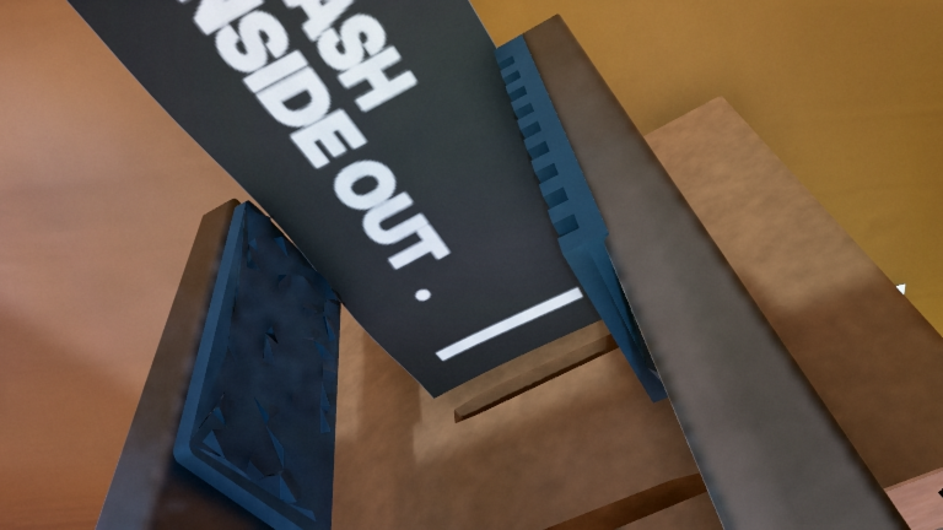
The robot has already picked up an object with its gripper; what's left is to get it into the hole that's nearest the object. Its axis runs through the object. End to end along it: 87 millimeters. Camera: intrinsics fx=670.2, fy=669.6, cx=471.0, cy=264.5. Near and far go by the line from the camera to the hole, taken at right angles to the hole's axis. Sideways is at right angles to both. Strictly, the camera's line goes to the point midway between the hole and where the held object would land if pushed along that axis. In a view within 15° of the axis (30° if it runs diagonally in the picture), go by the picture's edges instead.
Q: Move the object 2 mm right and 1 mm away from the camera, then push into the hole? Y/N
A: Yes. It's already straight, so go ahead.
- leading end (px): (531, 352)
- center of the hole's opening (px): (555, 367)
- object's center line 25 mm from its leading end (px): (462, 259)
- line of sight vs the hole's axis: 41 degrees
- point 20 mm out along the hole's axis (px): (506, 304)
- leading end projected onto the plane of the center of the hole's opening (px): (550, 377)
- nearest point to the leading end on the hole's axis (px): (535, 342)
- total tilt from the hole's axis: 3 degrees
